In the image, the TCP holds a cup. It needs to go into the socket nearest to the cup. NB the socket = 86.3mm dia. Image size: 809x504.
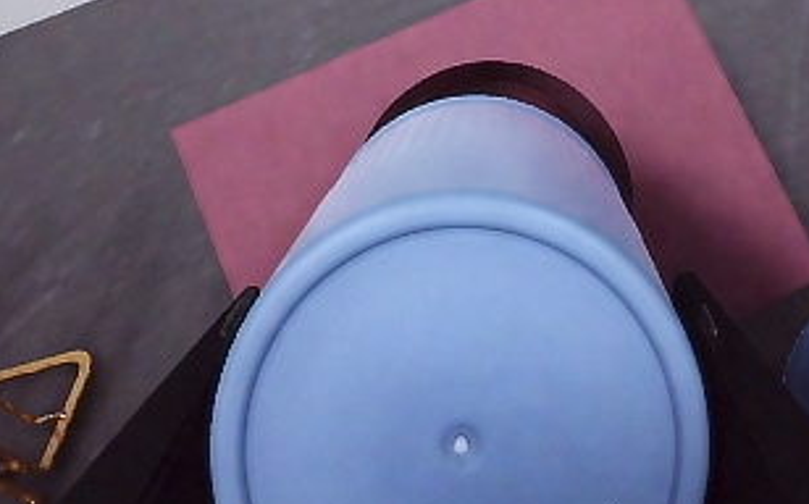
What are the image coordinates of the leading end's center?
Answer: [476, 248]

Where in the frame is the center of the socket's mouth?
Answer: [492, 199]

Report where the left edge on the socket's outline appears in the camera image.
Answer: [351, 199]

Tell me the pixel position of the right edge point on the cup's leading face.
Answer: [629, 248]

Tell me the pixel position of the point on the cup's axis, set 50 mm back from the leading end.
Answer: [472, 301]

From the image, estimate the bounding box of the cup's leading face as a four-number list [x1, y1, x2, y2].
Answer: [324, 96, 628, 403]

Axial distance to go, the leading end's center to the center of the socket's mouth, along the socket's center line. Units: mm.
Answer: Unclear from nearly end-on: about 14 to 35 mm. A side view would help.

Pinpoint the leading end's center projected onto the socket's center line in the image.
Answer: [494, 201]

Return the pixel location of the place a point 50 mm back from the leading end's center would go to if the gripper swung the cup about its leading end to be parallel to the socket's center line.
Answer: [475, 272]

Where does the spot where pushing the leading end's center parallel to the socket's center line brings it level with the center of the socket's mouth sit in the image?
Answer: [476, 242]

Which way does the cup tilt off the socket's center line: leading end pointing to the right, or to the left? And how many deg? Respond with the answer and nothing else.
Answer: Right, 1°

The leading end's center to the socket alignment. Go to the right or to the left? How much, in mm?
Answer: Right, 4.8 mm

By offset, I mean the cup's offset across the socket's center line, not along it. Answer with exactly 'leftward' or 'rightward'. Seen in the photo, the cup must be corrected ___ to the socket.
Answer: rightward

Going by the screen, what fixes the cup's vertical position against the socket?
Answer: Bring it higher

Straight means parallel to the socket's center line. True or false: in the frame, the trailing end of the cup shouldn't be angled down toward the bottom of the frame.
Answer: True
